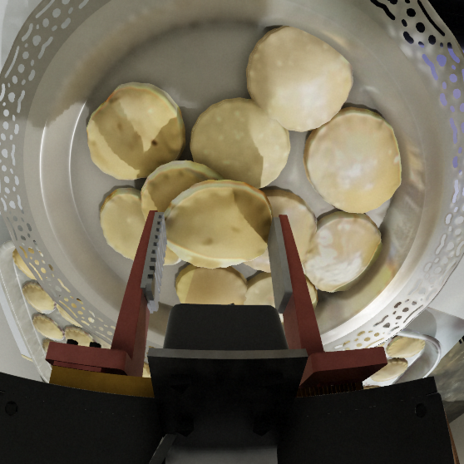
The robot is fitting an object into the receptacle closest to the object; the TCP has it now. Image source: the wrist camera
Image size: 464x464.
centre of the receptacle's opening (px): (217, 218)
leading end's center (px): (216, 227)
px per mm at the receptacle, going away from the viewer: 1.7
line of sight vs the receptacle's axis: 30 degrees
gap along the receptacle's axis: 6.7 mm
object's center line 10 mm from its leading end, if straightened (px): (214, 238)
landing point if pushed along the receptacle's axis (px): (218, 221)

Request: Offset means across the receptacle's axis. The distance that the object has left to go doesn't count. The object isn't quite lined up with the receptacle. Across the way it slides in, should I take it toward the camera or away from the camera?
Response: toward

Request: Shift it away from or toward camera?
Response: Toward

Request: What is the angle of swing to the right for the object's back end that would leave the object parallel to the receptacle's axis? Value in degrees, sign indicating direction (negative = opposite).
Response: -8

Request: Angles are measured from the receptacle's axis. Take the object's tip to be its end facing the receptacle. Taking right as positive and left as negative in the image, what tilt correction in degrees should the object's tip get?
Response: 8°

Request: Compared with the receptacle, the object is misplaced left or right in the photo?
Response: Right
